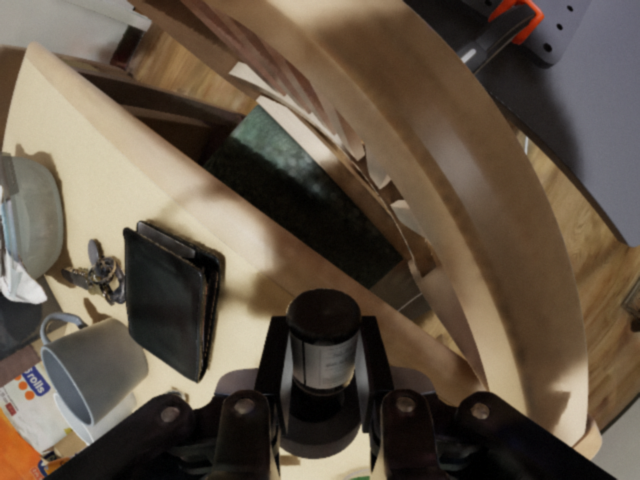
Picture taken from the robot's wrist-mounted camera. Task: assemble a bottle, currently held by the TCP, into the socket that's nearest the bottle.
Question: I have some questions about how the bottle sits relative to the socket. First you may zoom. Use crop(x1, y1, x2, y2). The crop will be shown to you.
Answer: crop(230, 260, 420, 450)
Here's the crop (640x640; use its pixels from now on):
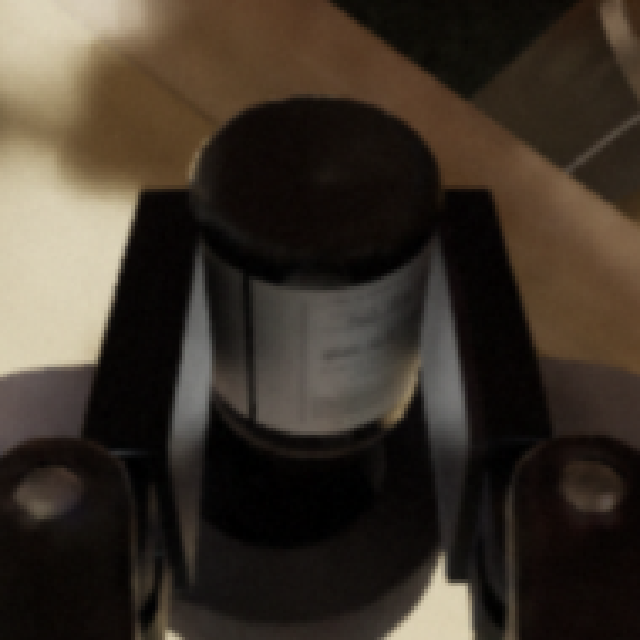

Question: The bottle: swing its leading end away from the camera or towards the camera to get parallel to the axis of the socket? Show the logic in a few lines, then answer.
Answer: Leading end at (309, 415)
30 mm back along its center line: (313, 270)
If it were straight, that would be at (313, 284)
The difference has a component of 13.8 px away from the camera
At about 7.09 px/mm, that's 13.8 / 7.09 = 1.9 mm
Its rear end leans asin(1.9 / 30) = 4° that way, so its leading end points towards the camera
So: Away

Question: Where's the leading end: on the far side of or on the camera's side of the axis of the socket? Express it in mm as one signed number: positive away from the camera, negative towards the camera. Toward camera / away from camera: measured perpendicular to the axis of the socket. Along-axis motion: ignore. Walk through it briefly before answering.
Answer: Leading end at (309, 415), socket at (280, 455)
Gap along the axis ≈ 3.8 mm
Pushed straight in, it lands at (309, 428)
Its miss has a component of 26.8 px away from the camera
Scale that way ≈ 6.35 px/mm
Offset = 26.8 / 6.35 = 4.2 mm
So: 4.2

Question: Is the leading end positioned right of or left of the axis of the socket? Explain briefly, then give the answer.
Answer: Leading end at (309, 415), socket at (280, 455)
Gap along the axis ≈ 3.8 mm
Pushed straight in, it lands at (309, 428)
Its miss has a component of 28.6 px right
Scale that way ≈ 7.49 px/mm
Offset = 28.6 / 7.49 = 3.8 mm
So: Right
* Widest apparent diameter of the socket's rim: 208 px
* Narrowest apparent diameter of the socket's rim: 177 px
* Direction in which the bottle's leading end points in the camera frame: [-0.01, 0.87, 0.49]
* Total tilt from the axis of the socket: 4°
